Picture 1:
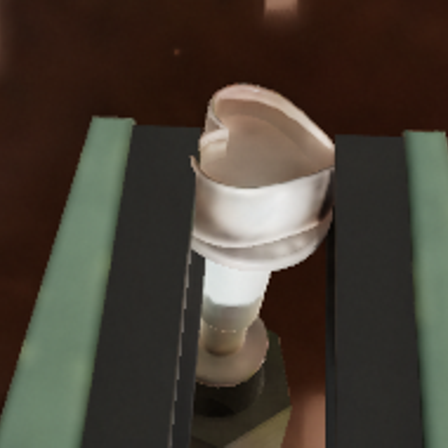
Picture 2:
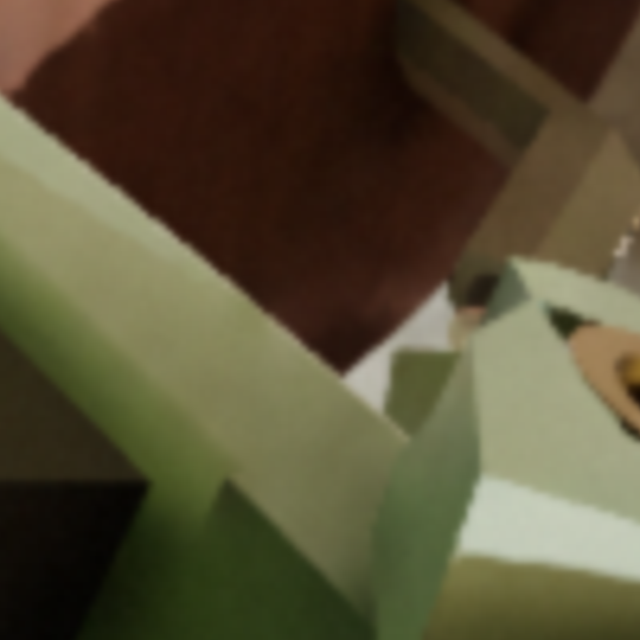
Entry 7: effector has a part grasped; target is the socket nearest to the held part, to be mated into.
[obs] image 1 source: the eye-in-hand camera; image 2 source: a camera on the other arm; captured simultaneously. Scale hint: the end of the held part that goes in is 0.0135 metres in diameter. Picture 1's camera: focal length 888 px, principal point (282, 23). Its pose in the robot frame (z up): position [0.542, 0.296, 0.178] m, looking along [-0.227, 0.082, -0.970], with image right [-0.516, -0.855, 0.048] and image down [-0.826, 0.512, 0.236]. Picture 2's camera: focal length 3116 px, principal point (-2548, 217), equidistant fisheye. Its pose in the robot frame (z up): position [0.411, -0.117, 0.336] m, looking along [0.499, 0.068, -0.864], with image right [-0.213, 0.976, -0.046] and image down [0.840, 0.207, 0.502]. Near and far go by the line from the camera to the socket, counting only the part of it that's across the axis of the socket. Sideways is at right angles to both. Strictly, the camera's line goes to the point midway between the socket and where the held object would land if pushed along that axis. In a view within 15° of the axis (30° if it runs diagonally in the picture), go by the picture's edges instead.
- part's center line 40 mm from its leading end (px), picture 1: (260, 151)
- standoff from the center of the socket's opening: 5.5 mm
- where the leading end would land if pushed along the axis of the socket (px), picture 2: (503, 313)
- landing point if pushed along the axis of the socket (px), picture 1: (213, 369)

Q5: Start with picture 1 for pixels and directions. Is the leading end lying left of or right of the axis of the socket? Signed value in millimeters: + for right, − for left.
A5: 0.1
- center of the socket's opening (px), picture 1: (213, 370)

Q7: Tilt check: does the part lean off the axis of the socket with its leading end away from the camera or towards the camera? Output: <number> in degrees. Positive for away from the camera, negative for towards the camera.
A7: 7.3

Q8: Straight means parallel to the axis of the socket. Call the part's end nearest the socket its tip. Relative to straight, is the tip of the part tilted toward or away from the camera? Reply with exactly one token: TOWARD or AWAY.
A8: AWAY
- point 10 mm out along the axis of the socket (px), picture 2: (475, 358)
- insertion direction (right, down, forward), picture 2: [0.77, -0.63, -0.06]
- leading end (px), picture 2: (488, 337)
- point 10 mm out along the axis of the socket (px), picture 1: (222, 323)
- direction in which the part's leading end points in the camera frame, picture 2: [0.74, -0.67, 0.06]
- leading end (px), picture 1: (218, 344)
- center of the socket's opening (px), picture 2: (504, 313)
